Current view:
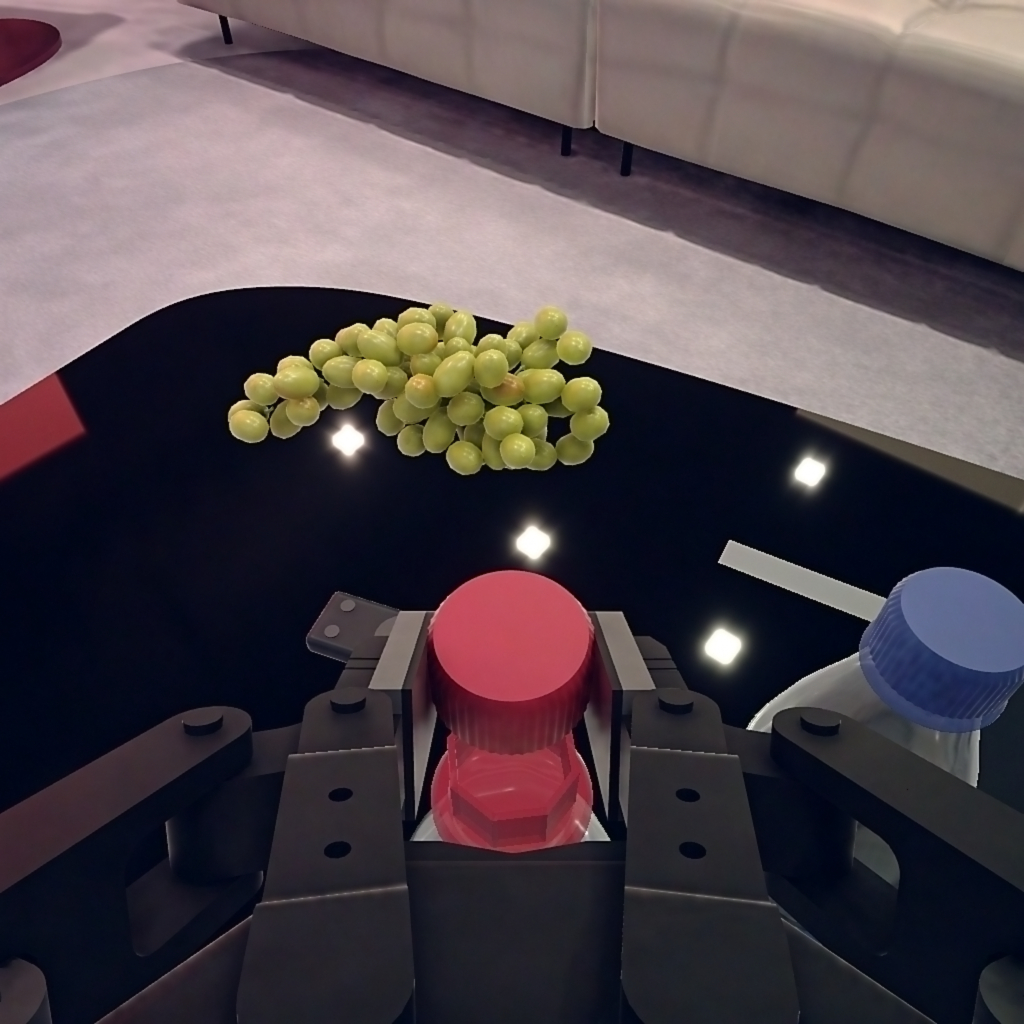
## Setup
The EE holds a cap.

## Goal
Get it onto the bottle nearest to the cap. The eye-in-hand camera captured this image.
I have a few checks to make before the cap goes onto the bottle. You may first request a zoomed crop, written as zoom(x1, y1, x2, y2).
zoom(390, 560, 720, 890)
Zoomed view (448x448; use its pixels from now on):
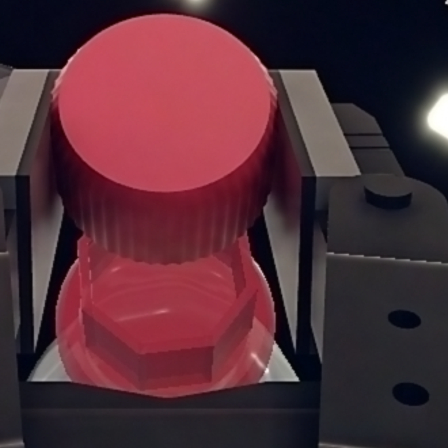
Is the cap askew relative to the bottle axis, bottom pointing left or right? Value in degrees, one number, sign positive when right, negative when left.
0.0
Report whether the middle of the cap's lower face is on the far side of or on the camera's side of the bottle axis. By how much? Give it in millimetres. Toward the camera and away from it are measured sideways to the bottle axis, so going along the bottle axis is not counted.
far side, 13 mm
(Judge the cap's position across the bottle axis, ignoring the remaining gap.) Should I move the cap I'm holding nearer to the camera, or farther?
I should move it nearer.
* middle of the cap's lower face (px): (164, 162)
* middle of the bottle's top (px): (165, 264)
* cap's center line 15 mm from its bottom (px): (164, 101)
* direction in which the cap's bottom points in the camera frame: [0.00, 0.67, 0.74]
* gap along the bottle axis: 5 mm
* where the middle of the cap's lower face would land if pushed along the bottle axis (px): (164, 182)
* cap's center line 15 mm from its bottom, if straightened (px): (164, 100)
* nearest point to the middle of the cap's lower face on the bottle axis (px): (166, 245)
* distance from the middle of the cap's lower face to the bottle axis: 13 mm
